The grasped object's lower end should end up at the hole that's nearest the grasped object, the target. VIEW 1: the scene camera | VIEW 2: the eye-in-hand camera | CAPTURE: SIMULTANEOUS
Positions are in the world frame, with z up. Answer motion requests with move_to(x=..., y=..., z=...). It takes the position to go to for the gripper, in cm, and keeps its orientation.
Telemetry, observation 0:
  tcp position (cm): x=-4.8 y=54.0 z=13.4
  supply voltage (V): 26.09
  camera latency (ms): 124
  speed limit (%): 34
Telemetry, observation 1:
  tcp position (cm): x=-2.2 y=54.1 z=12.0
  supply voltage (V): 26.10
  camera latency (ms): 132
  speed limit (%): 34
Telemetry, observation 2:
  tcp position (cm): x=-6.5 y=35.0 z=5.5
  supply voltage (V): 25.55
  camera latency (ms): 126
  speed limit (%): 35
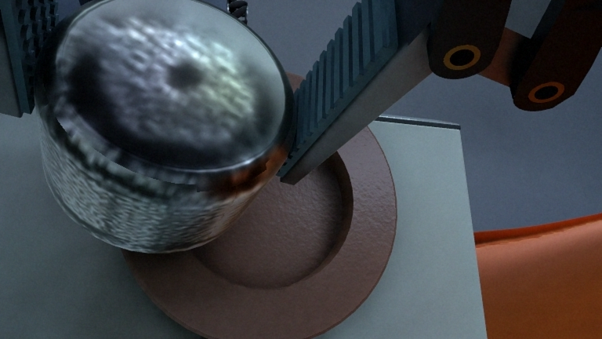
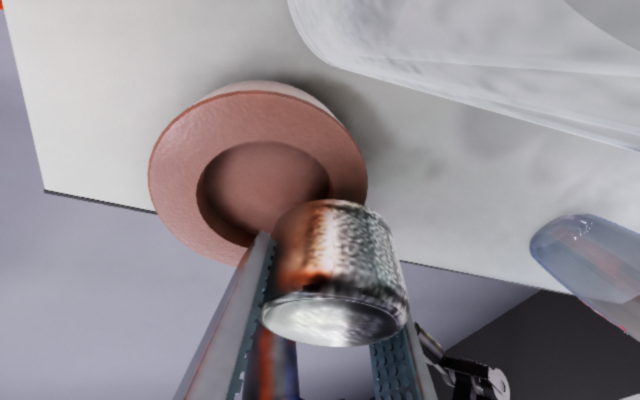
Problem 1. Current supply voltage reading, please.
25.55 V

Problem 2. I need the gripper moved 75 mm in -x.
move_to(x=-14.0, y=35.0, z=5.5)

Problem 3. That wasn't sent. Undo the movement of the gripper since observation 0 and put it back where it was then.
move_to(x=-4.8, y=54.0, z=13.4)

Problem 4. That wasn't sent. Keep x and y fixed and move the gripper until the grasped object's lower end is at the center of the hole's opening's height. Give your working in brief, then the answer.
Now at x=-6.5 y=35.0 z=5.5
Move by x=0.0 y=0.0 z=-0.9
x: -6.5 + 0.0 = -6.5
y: 35.0 + 0.0 = 35.0
z: 5.5 - 0.9 = 4.6
Answer: move_to(x=-6.5, y=35.0, z=4.6)
